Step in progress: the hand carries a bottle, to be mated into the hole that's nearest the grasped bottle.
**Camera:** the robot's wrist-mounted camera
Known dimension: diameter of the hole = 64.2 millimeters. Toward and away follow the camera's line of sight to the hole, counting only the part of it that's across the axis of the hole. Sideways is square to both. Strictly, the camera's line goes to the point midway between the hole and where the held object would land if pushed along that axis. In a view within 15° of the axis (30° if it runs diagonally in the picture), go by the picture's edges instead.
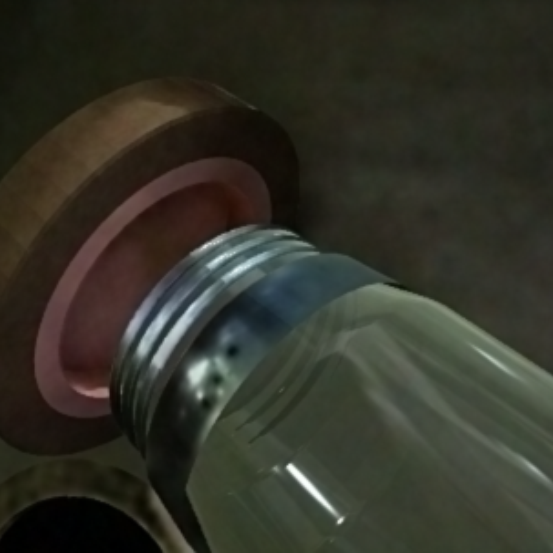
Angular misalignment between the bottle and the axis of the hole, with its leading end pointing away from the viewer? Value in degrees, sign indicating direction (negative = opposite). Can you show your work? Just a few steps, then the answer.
If it were straight, the bottle would be seen about 65° from end-on
It's seen about 57° from end-on
Its rear end leans 65 - 57 = 8° toward the viewer, so its leading end points away from the viewer
So: 8
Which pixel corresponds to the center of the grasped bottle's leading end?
(218, 337)
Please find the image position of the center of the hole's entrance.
(166, 293)
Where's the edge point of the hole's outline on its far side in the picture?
(209, 330)
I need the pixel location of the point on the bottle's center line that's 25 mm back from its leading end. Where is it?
(291, 403)
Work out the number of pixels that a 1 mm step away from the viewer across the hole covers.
2.0
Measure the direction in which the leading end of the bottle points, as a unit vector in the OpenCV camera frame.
[-0.61, -0.45, 0.66]
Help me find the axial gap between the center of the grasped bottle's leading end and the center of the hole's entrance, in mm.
18.8
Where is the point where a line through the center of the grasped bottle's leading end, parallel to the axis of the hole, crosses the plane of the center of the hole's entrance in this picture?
(167, 292)
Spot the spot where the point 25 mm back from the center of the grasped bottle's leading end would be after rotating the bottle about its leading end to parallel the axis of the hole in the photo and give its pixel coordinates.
(297, 404)
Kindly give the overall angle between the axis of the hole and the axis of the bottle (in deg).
8
